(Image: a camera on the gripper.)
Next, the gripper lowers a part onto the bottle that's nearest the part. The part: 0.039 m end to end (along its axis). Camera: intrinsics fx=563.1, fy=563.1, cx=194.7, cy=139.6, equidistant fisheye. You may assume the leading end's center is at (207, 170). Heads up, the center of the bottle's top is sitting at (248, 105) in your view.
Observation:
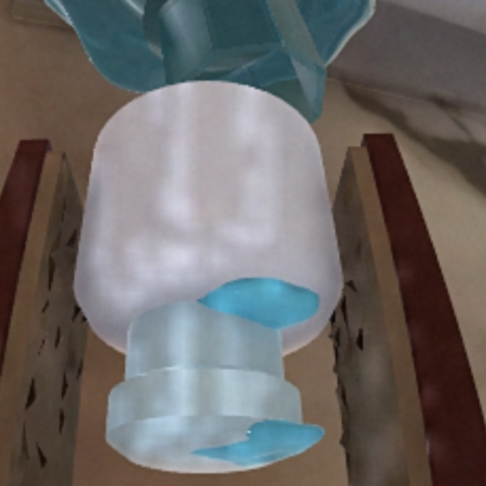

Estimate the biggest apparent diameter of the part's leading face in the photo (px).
226
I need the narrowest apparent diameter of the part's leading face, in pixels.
156
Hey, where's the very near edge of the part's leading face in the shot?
(183, 82)
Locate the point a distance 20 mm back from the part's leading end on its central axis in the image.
(208, 300)
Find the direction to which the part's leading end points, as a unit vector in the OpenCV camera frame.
[0.00, -0.70, 0.72]
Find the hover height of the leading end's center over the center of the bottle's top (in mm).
12
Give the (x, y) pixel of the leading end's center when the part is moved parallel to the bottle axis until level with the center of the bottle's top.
(195, 108)
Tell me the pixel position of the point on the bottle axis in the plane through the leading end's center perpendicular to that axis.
(265, 166)
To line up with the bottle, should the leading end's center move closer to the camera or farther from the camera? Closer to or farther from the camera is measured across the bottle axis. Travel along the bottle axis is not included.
Farther
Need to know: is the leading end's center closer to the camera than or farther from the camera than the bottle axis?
Closer
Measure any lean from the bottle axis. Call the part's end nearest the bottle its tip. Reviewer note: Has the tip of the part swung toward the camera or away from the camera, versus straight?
The tip has swung 6° away from the camera.
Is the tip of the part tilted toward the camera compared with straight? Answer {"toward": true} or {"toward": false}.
{"toward": false}
